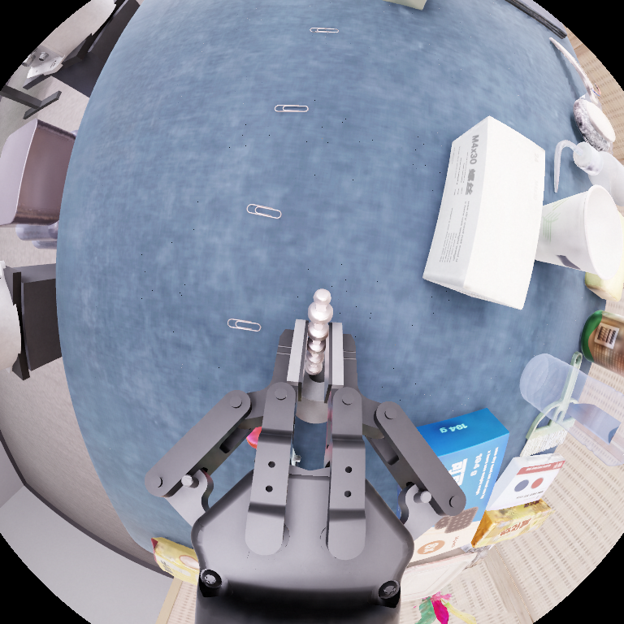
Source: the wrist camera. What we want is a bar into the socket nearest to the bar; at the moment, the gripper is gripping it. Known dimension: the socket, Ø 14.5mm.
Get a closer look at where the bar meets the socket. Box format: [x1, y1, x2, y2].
[280, 310, 380, 410]
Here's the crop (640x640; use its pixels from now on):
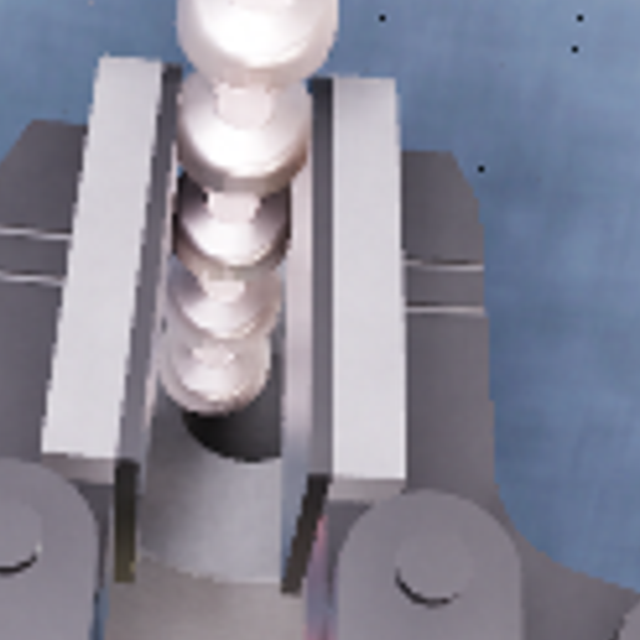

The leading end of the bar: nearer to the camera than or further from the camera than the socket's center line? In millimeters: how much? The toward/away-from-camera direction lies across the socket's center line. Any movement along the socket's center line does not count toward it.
further, 2 mm

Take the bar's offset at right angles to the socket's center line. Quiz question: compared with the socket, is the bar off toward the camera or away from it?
Away from it

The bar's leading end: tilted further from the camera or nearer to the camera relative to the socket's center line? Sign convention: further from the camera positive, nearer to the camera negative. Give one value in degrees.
+12

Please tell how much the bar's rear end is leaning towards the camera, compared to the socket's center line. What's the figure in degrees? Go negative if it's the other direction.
+12

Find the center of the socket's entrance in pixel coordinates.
[248, 404]

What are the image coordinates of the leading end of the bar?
[212, 366]

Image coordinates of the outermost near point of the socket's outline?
[242, 462]

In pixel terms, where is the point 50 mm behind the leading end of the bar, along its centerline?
[242, 123]

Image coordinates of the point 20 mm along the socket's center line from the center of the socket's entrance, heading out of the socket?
[263, 293]

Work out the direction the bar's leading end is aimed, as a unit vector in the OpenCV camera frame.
[-0.04, 0.57, 0.82]

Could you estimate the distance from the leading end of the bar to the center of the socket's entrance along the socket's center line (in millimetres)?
4 mm

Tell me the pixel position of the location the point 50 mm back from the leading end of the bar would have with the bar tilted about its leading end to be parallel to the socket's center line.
[245, 25]

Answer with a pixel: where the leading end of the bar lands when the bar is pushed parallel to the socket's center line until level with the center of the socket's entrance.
[210, 388]

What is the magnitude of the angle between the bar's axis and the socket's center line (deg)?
12°
